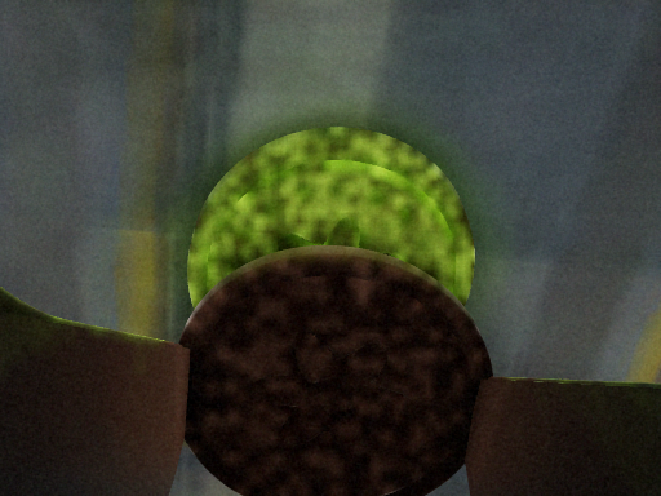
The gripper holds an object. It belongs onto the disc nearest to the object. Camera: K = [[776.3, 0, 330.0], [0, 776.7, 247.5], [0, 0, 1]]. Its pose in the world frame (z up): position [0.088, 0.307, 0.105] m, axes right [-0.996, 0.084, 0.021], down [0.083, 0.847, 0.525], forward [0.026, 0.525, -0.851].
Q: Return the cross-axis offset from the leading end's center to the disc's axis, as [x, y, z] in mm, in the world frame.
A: [-0.7, -12.5, 0.0]
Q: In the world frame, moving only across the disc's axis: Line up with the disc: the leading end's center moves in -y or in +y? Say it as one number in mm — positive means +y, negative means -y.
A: -12
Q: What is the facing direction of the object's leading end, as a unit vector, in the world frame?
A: [0.02, 0.20, -0.98]
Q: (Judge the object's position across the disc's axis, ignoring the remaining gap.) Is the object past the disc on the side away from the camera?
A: Yes
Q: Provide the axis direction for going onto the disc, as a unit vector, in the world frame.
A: [0.00, 0.00, -1.00]
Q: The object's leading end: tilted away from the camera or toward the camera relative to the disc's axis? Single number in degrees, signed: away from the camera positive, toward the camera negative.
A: +12
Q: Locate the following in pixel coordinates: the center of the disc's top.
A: (329, 282)
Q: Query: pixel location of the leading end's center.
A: (332, 377)
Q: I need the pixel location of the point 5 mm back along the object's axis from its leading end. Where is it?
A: (333, 394)
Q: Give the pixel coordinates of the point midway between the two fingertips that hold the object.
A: (324, 387)
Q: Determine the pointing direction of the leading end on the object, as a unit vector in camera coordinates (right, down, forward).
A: [-0.02, -0.34, 0.94]
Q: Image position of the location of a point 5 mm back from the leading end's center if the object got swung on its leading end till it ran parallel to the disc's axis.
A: (333, 400)
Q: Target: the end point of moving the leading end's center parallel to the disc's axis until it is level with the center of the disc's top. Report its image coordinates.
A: (331, 345)
